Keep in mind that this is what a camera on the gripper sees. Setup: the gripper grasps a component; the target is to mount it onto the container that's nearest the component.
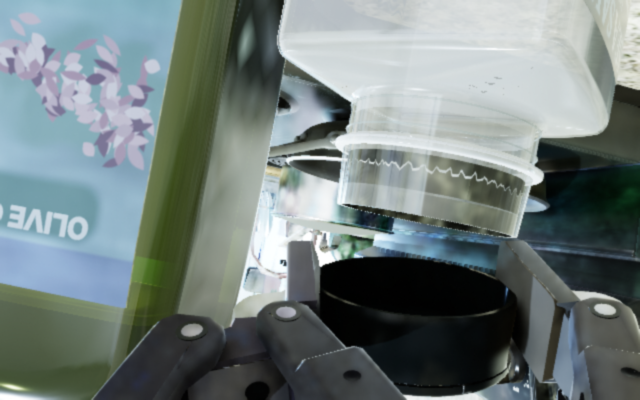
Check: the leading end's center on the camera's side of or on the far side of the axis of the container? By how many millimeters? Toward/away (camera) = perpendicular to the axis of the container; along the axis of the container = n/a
Hard to tell from this view: probably between 19.0 mm to the camera's side and 5.0 mm to the far side. A closer look or another angle would help.
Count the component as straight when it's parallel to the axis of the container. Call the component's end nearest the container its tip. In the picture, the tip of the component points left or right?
left
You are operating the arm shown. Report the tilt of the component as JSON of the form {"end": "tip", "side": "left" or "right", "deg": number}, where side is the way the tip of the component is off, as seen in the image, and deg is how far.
{"end": "tip", "side": "left", "deg": 5}
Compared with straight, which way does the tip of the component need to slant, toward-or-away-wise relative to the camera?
Away from the camera
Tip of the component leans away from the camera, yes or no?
No
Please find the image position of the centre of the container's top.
(424, 221)
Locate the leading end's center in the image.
(411, 282)
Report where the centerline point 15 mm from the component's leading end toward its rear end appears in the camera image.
(407, 335)
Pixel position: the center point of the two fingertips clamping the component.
(403, 268)
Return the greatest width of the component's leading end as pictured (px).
208 px
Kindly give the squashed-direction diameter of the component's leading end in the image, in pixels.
59 px
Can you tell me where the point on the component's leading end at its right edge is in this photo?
(517, 293)
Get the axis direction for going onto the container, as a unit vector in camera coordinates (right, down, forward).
[0.18, -0.98, 0.05]
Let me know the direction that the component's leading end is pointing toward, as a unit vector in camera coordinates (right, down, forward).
[0.05, -0.99, -0.16]
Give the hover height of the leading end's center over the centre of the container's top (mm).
16.7 mm
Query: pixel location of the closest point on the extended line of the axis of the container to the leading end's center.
(413, 282)
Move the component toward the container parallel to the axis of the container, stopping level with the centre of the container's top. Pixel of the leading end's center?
(422, 221)
